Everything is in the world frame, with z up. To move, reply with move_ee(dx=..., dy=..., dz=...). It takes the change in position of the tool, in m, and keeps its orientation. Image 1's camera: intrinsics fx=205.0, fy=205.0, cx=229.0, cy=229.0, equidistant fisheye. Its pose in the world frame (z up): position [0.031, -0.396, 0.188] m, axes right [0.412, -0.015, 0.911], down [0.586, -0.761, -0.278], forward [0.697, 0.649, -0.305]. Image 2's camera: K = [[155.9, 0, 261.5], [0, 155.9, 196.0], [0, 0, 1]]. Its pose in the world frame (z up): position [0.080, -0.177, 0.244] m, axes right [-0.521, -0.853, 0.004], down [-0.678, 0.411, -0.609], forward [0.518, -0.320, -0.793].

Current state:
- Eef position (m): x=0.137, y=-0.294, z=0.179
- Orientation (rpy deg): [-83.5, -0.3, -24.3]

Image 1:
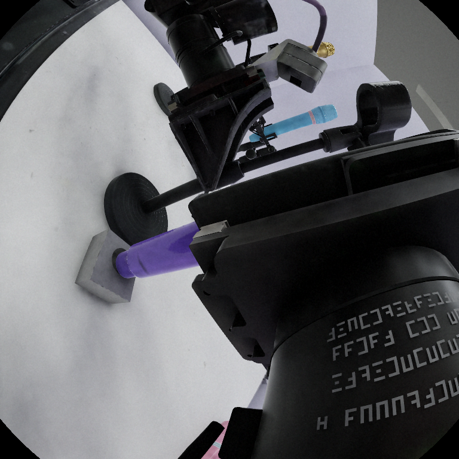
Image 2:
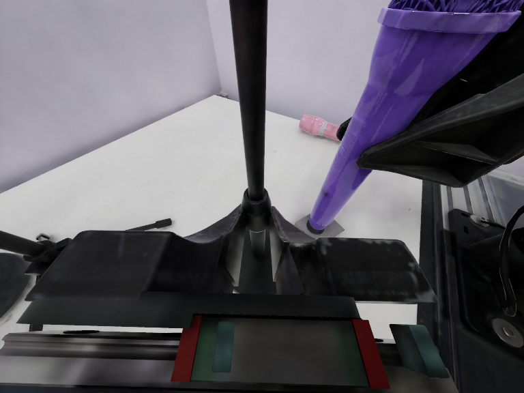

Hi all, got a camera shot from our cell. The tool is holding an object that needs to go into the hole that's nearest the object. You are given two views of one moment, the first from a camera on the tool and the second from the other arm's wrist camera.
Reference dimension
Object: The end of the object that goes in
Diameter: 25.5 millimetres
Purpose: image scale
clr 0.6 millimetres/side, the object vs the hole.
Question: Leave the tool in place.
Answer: move_ee(dx=0.000, dy=0.000, dz=0.000)
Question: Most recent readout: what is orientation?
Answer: [-83.5, -0.3, -24.3]
